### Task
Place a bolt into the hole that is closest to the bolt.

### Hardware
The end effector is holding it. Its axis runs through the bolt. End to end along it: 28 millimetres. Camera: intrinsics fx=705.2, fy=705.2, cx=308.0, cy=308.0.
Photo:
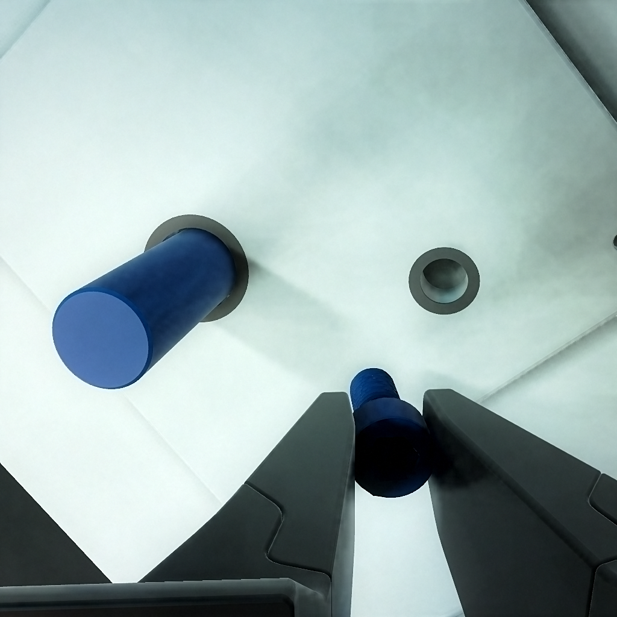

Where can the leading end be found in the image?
(371, 387)
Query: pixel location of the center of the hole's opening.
(443, 281)
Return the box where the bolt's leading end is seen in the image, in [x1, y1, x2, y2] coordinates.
[349, 366, 394, 408]
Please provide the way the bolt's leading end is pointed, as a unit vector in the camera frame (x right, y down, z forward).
[-0.02, -0.25, 0.97]
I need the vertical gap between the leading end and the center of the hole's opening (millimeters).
13.1 mm
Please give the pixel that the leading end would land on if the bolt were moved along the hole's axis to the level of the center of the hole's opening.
(379, 360)
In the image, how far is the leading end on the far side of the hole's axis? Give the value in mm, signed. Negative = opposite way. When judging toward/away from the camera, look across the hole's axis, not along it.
18.4
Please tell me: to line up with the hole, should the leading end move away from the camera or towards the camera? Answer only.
towards
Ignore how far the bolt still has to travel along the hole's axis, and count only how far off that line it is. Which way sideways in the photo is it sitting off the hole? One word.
left
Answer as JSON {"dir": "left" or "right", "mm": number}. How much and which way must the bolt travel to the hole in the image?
{"dir": "right", "mm": 9.0}
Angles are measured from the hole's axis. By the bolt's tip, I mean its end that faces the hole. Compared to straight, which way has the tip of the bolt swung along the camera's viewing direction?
Away from the camera
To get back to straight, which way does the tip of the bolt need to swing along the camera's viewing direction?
Toward the camera
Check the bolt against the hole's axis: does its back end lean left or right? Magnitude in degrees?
right, 12 degrees
